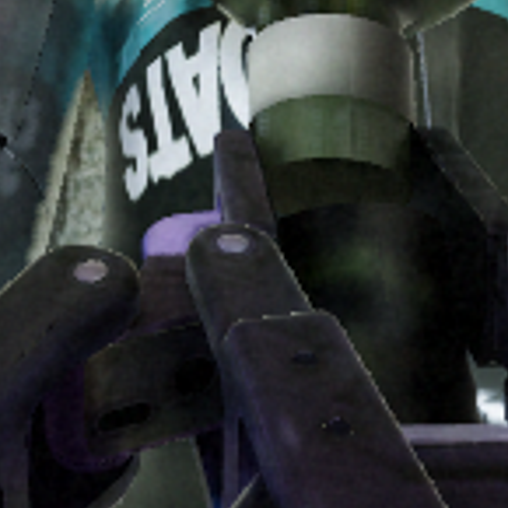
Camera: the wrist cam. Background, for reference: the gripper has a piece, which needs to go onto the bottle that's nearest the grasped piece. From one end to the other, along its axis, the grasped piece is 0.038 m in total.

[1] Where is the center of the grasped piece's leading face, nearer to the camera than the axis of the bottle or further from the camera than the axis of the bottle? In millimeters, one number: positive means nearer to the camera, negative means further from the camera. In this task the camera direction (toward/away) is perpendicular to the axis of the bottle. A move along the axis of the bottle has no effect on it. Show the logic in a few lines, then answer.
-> Leading end at [347, 240], bottle at [332, 191]
Gap along the axis ≈ 9.6 mm
Pushed straight on, it lands at [345, 182]
Its miss has a component of 9.5 px nearer to the camera
Scale that way ≈ 2.4 px/mm
Offset = 9.5 / 2.4 = 4.0 mm
Answer: 4.0
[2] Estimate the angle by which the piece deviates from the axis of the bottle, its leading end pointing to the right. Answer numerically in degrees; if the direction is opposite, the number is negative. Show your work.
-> Leading end at [347, 240]
10 mm back along its center line: [357, 306]
If it were straight, that would be at [350, 306]
The difference has a component of 6.8 px to the right
At about 6.56 px/mm, that's 6.8 / 6.56 = 1.0 mm
Its back end leans asin(1.0 / 10) = 6° that way, so its leading end points to the left
Answer: -6
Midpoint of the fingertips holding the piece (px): [330, 176]
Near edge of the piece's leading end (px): [347, 202]
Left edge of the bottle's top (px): [253, 189]
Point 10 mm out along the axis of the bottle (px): [334, 251]
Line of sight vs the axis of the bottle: 67°
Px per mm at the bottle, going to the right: 5.8
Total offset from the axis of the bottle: 4.6 mm
